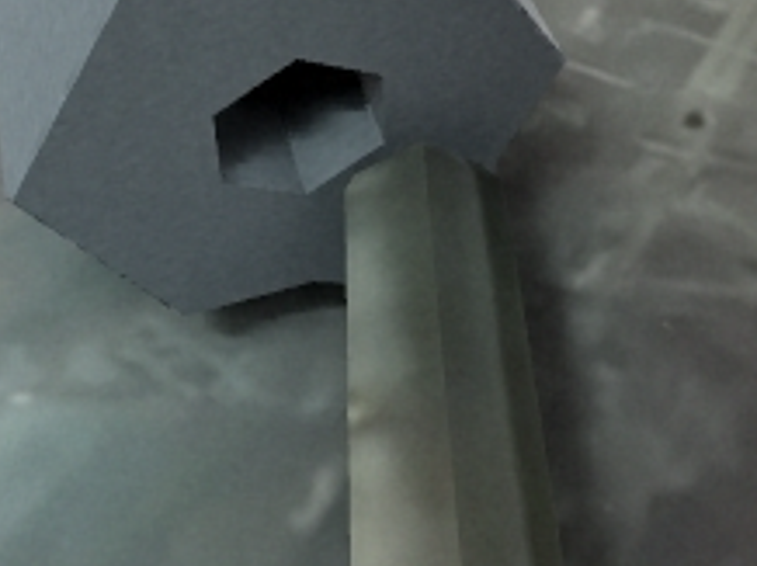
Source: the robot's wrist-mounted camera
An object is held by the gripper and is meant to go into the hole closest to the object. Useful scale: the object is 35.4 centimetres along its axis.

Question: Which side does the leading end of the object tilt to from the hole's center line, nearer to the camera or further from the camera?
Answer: Further
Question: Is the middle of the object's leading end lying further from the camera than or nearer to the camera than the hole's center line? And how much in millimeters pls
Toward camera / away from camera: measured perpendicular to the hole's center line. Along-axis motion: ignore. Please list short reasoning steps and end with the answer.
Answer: Leading end at (423,202), hole at (301,129)
Gap along the axis ≈ 3.2 mm
Pushed straight in, it lands at (415,183)
Its miss has a component of 92.3 px further from the camera
Scale that way ≈ 5.24 px/mm
Offset = 92.3 / 5.24 = 17.6 mm
Answer: 17.6 mm further
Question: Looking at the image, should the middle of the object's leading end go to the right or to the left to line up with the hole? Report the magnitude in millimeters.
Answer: 10.6 mm left
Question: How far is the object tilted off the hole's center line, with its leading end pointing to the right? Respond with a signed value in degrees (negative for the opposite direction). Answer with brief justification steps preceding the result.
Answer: Leading end at (423,202)
30 mm back along its center line: (440,402)
If it were straight, that would be at (511,414)
The difference has a component of 62.2 px to the left
At about 9.35 px/mm, that's 62.2 / 9.35 = 6.7 mm
Its tail end leans asin(6.7 / 30) = 13° that way, so its leading end points to the right
Answer: 13
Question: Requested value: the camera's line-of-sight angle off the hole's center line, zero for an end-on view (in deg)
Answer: 49
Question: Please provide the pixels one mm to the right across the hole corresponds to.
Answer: 8.5
